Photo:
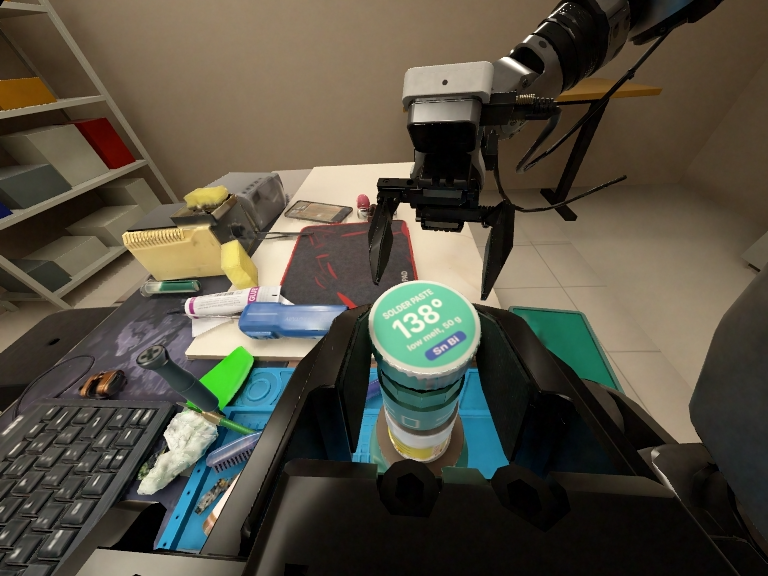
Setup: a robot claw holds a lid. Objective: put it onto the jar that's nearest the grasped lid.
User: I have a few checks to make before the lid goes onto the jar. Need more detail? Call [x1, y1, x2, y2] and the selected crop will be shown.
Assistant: [330, 280, 480, 430]
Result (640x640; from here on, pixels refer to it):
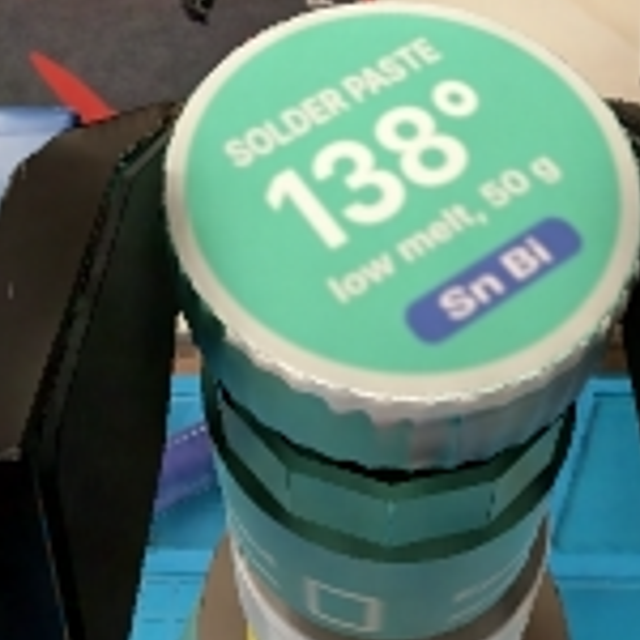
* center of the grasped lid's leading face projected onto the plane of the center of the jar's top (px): (389,285)
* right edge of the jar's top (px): (579,337)
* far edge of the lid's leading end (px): (401,81)
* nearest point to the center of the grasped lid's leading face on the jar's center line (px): (389,283)

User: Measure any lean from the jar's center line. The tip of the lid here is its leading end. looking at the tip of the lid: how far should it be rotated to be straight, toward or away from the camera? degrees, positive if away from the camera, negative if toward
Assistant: -5°

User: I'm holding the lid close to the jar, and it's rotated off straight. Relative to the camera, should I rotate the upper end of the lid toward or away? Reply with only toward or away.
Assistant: away

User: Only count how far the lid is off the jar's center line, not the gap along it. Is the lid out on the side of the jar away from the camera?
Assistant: Yes
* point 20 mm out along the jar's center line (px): (396,173)
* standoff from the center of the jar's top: 5.4 mm
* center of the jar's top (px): (387,318)
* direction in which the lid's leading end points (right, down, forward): [0.07, 0.66, 0.74]
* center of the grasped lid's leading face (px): (391,250)
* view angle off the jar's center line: 32 deg
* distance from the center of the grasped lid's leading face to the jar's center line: 3.4 mm
